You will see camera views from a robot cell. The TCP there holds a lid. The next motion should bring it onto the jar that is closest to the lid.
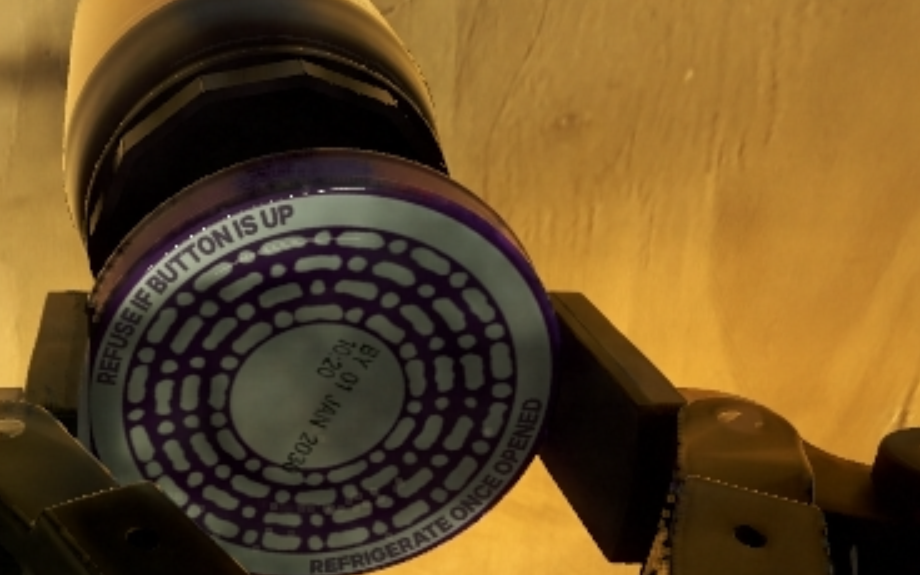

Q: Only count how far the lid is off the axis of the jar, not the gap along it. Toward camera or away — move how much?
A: 5 mm toward the camera.
